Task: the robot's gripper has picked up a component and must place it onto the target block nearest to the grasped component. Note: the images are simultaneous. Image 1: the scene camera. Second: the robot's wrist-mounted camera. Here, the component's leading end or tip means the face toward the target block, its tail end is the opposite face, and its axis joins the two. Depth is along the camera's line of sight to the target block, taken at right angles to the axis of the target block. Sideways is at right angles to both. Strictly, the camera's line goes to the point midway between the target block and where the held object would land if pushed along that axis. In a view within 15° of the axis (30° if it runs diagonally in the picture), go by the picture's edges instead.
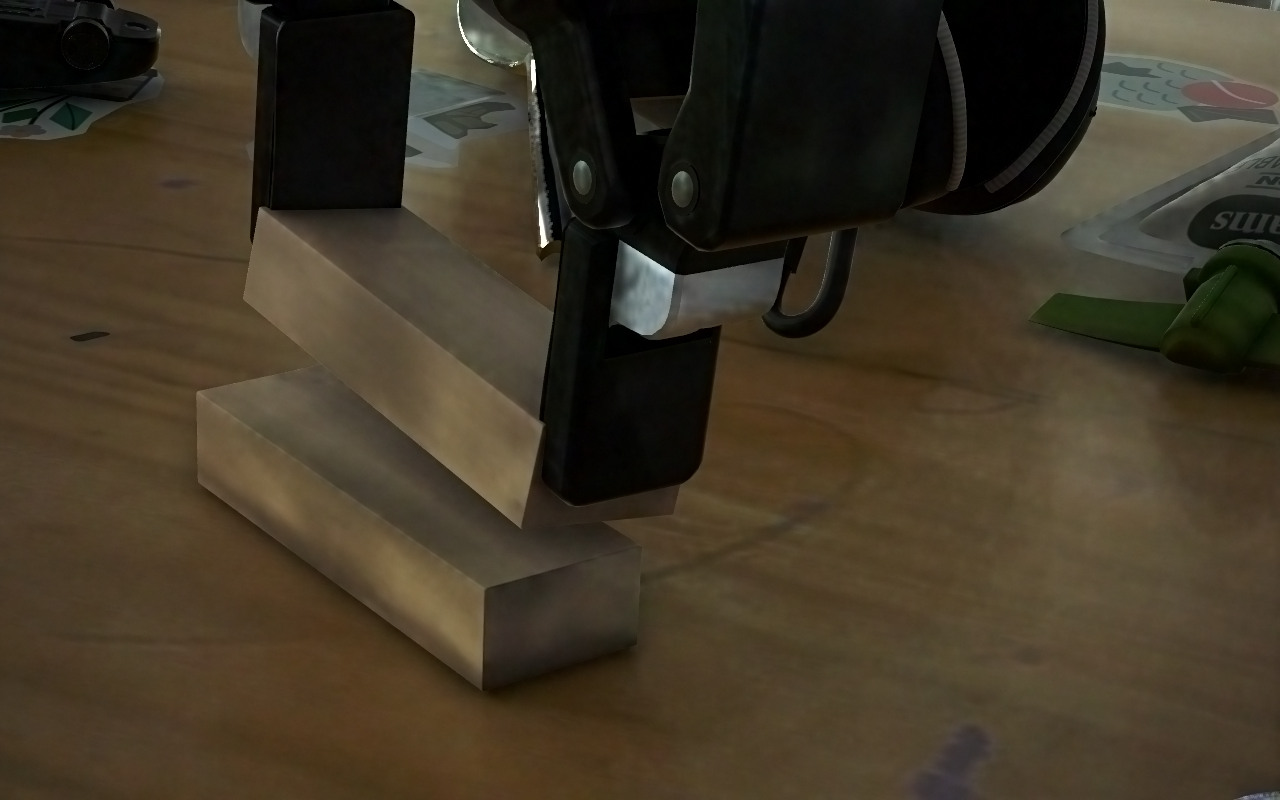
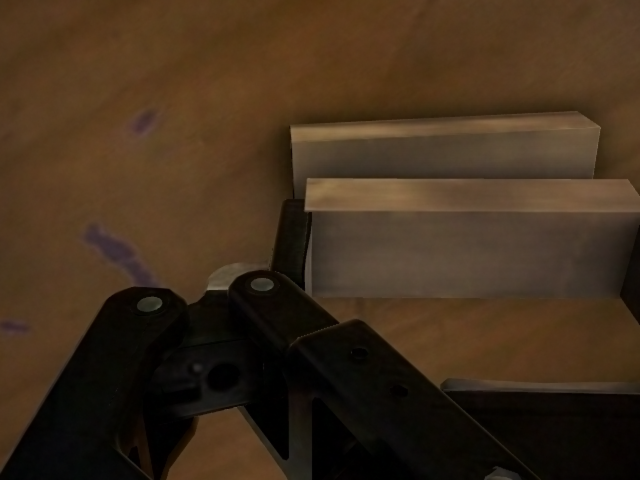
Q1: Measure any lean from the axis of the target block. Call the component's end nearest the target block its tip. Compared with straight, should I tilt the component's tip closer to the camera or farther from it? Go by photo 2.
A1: Farther from the camera.

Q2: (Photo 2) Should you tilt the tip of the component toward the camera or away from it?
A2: away

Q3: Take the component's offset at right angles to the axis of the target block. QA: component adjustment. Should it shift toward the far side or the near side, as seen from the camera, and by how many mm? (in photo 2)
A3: Near side, 8 mm

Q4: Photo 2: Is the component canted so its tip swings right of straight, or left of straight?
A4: Right

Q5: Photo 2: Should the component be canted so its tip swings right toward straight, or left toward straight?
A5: Left

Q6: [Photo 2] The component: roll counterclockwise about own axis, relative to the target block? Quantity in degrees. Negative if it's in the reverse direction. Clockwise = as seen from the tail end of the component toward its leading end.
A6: -1
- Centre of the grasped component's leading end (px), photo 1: [447, 402]
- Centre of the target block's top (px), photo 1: [407, 463]
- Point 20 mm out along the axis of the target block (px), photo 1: [409, 327]
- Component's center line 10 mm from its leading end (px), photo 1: [460, 335]
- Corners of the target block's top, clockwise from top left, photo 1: [192, 390], [343, 358], [646, 545], [484, 590]
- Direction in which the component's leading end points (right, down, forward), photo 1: [-0.21, 0.91, 0.36]
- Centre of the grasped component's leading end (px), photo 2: [460, 222]
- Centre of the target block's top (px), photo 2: [445, 181]
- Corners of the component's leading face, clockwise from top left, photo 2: [306, 177], [628, 178], [604, 263], [307, 261]
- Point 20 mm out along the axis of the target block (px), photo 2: [465, 214]
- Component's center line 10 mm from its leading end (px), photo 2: [467, 245]
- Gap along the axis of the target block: 6 mm
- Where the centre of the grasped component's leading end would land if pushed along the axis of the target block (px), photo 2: [454, 211]
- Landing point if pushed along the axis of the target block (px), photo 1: [446, 444]

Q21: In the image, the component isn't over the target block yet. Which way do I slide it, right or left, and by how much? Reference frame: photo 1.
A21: Left, 5 mm
